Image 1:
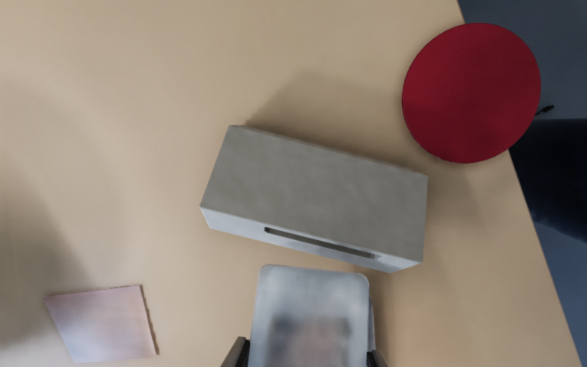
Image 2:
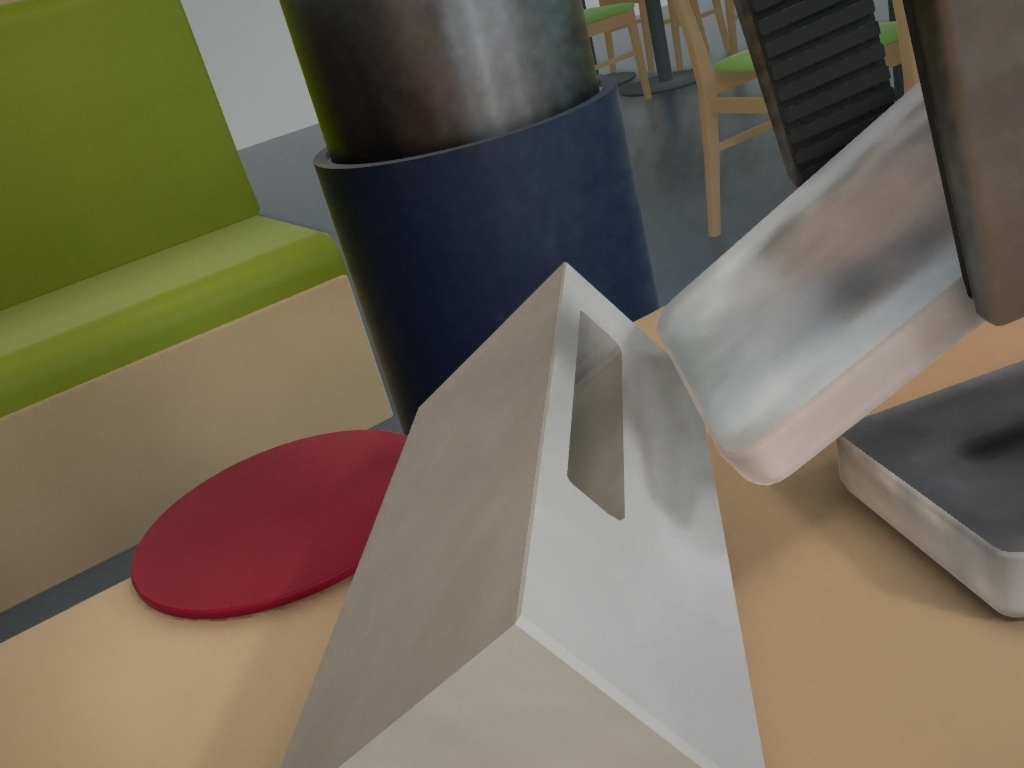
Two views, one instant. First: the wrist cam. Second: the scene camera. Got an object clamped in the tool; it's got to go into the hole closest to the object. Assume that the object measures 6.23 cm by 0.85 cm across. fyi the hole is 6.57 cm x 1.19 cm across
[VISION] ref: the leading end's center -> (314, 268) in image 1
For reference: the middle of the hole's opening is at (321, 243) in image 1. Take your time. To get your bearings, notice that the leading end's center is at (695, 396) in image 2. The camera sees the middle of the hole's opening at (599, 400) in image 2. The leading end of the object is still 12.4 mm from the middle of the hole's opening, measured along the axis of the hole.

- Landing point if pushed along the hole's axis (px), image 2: (644, 439)
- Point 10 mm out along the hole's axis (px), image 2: (639, 364)
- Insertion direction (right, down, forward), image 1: [0.22, -0.89, 0.40]
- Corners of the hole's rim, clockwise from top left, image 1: (264, 226), (382, 256), (374, 259), (264, 232)
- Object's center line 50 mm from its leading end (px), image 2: (932, 196)

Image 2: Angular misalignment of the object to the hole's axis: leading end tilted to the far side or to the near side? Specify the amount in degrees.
Near side, 8°

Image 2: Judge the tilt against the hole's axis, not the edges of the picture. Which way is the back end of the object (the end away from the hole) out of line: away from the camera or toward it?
Away from the camera
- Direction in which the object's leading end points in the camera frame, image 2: [-0.72, 0.65, 0.25]

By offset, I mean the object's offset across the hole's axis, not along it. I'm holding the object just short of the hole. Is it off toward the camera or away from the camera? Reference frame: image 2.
It's off away from the camera.

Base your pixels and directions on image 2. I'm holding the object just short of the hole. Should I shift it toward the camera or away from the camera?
I should shift it toward the camera.
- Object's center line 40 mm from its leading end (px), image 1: (308, 346)

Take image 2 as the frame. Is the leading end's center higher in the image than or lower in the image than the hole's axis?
Lower

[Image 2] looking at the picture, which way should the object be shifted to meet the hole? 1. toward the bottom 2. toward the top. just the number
2
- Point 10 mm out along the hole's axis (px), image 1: (318, 261)
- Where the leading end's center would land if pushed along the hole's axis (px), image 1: (318, 247)

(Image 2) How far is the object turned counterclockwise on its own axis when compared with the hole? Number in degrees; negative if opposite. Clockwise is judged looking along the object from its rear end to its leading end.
+5
